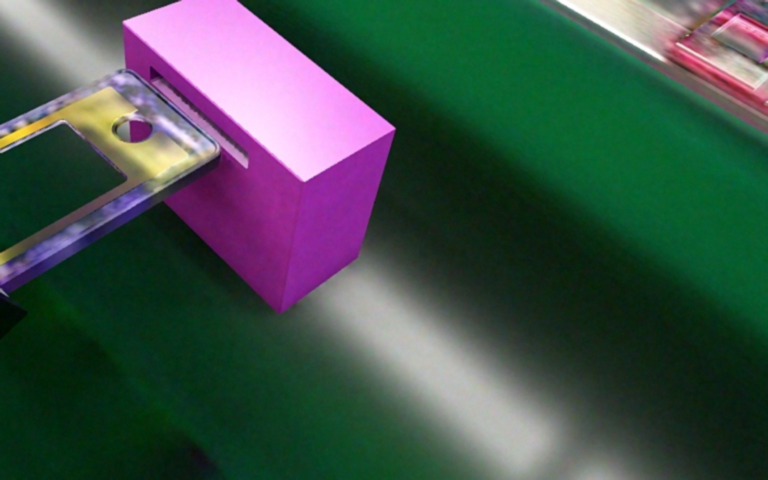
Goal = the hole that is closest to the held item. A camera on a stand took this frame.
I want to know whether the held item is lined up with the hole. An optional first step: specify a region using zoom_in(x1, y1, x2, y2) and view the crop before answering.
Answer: zoom_in(0, 0, 390, 390)
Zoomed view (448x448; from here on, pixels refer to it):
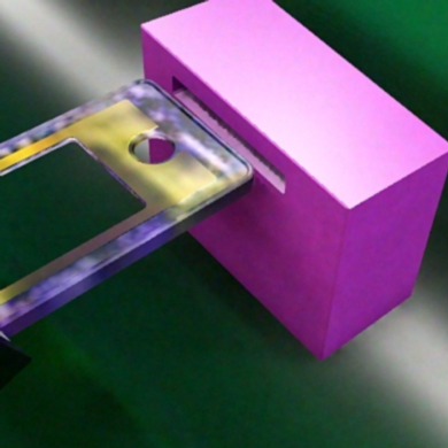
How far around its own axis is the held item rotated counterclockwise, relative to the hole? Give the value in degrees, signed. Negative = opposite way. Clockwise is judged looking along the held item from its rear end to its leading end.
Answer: 0
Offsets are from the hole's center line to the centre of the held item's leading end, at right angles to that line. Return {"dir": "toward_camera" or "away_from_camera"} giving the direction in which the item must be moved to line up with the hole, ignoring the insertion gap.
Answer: {"dir": "toward_camera"}
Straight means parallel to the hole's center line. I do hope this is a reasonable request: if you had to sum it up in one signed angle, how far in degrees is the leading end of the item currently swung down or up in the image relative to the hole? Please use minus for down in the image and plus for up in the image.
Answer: +3°
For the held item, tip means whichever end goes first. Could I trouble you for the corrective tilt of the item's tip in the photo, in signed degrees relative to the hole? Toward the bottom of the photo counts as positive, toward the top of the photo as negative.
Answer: +3°
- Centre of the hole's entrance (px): (226, 133)
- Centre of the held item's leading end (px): (202, 128)
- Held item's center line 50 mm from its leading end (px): (49, 210)
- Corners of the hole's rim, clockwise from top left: (172, 74), (286, 176), (284, 195), (172, 93)
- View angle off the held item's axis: 65 degrees
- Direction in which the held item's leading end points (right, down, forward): [0.66, -0.53, 0.54]
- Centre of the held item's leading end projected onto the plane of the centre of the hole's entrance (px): (218, 121)
